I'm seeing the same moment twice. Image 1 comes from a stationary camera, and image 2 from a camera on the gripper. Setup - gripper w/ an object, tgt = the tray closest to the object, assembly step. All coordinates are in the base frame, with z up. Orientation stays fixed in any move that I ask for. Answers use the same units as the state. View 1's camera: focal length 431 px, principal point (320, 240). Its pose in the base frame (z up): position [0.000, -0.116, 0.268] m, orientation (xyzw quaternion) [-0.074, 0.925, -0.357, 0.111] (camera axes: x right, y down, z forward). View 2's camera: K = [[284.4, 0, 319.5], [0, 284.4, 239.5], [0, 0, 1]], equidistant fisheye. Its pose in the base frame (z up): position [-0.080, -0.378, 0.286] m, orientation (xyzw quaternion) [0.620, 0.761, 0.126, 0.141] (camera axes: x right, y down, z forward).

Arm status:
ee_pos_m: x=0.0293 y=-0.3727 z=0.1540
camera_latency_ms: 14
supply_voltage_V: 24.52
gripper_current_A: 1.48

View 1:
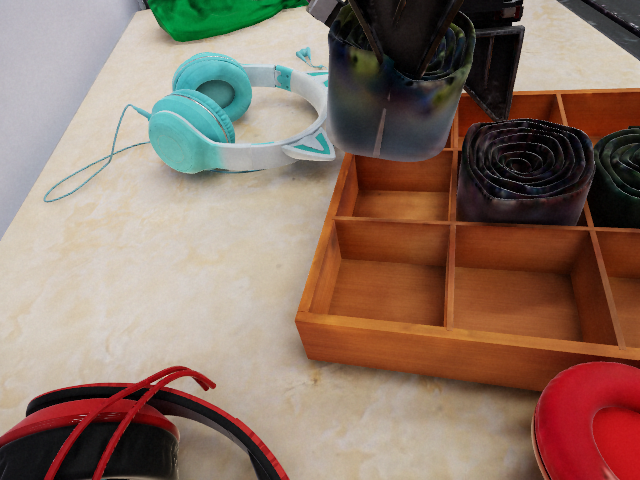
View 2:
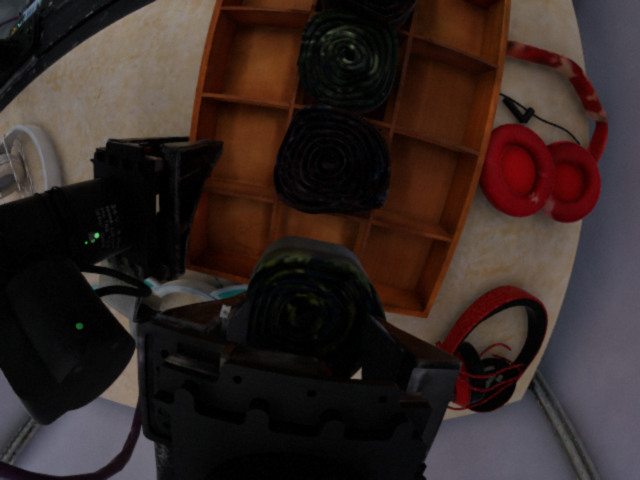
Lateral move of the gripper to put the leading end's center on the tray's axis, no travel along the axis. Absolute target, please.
x=0.0245 y=-0.3738 z=0.1540
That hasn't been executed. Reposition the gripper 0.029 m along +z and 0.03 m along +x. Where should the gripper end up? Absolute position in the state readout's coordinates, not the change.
x=0.0593 y=-0.3727 z=0.1830
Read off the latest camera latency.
14 ms
